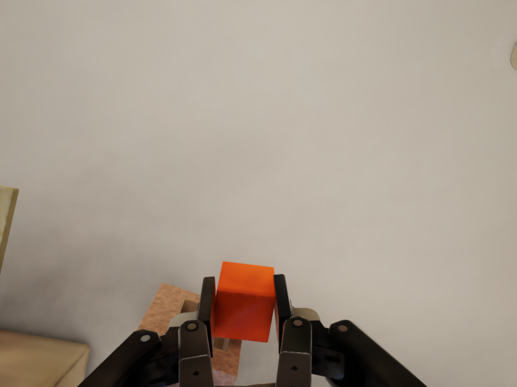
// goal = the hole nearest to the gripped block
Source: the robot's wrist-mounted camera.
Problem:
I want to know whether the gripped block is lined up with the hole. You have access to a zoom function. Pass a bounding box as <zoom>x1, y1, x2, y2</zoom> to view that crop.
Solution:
<zoom>120, 197, 310, 387</zoom>
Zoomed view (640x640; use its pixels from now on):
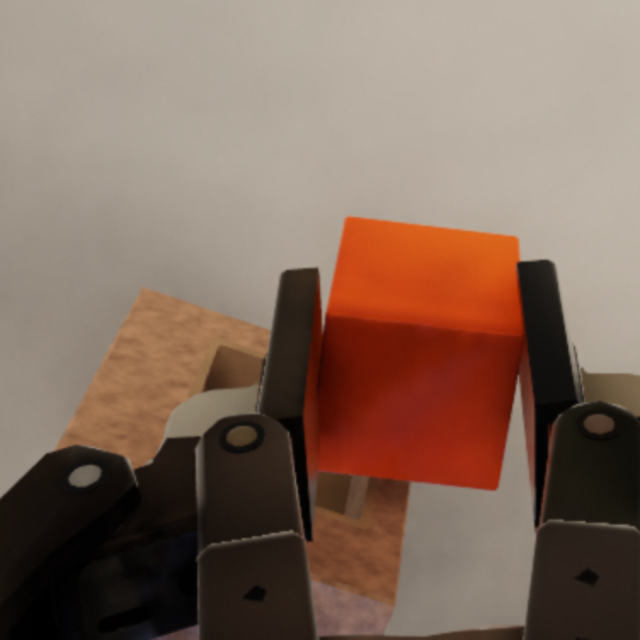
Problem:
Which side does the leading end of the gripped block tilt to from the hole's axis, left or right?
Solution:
right
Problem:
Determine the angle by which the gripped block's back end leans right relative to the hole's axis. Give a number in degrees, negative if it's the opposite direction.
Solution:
-12
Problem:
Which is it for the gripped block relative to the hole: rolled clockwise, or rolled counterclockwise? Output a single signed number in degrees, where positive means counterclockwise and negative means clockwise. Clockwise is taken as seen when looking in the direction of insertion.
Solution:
2
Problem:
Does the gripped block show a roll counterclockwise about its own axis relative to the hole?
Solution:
yes
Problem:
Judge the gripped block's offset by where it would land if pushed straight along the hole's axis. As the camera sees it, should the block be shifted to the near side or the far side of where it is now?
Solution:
the far side
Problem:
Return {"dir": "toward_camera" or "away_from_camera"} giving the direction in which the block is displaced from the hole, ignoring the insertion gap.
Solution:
{"dir": "toward_camera"}
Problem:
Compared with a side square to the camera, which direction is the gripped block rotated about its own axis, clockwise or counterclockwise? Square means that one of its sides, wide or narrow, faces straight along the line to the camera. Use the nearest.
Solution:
counterclockwise
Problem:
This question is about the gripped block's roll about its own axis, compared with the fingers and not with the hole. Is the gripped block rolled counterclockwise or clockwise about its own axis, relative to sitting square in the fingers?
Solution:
clockwise
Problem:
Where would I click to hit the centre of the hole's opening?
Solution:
(285, 426)
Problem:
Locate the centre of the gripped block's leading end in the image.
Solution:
(407, 421)
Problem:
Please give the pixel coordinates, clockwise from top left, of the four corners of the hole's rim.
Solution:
(219, 343), (382, 399), (361, 521), (173, 458)
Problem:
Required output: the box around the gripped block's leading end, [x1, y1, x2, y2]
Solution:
[307, 357, 498, 494]
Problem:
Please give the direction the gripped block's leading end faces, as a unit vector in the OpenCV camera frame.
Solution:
[-0.13, 0.94, 0.32]
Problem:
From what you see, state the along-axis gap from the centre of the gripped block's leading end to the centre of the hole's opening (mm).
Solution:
14.3
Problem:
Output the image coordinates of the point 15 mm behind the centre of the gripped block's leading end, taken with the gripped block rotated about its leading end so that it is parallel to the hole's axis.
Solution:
(438, 349)
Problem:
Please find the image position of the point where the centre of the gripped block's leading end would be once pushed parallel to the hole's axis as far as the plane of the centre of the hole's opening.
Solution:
(379, 487)
